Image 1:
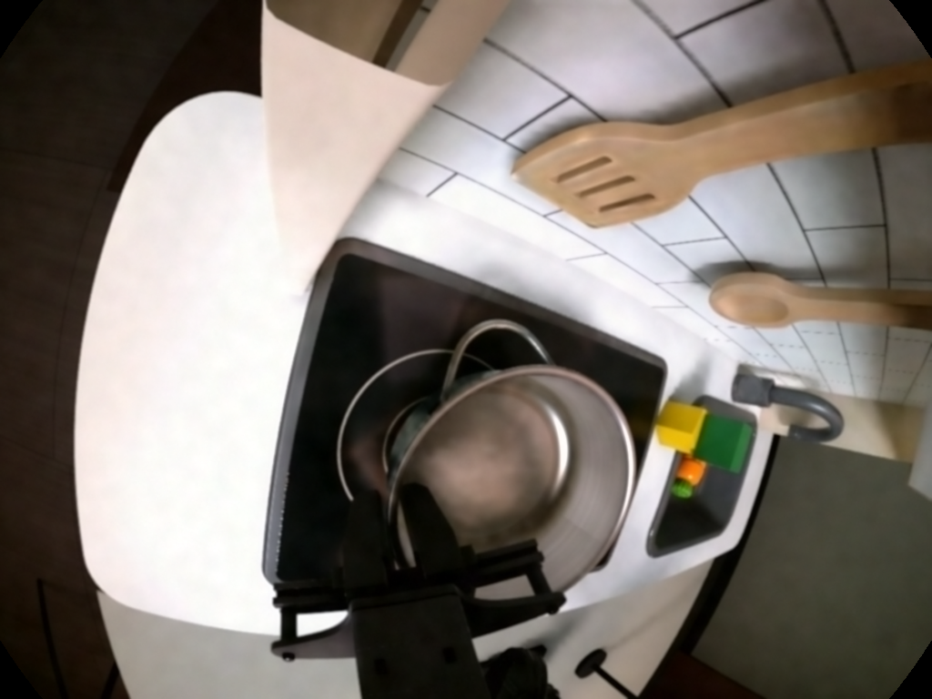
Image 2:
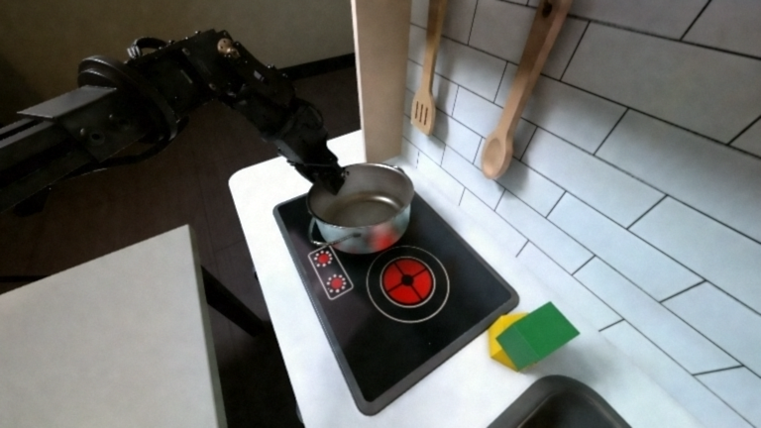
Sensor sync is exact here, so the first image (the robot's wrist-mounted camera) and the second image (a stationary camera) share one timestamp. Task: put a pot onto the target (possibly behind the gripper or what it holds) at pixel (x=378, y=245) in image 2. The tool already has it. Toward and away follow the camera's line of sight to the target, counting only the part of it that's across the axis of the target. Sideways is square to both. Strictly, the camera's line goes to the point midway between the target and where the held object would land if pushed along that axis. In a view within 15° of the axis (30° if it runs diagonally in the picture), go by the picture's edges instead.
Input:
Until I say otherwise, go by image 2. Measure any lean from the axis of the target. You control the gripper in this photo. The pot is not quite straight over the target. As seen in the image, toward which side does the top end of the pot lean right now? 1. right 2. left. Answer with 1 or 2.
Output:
2
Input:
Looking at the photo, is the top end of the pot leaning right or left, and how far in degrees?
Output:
Left, 2.9°
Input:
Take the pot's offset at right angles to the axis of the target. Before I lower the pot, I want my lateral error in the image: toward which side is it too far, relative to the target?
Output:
The left.
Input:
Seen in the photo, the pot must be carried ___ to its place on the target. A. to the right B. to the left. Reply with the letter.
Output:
A
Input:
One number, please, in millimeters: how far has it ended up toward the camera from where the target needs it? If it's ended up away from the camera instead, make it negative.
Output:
-26 mm
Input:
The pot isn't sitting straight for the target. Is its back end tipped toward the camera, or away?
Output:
Away
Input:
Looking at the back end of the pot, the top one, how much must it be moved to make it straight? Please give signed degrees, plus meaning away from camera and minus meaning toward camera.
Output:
-7.8°
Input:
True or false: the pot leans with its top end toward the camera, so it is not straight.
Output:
False
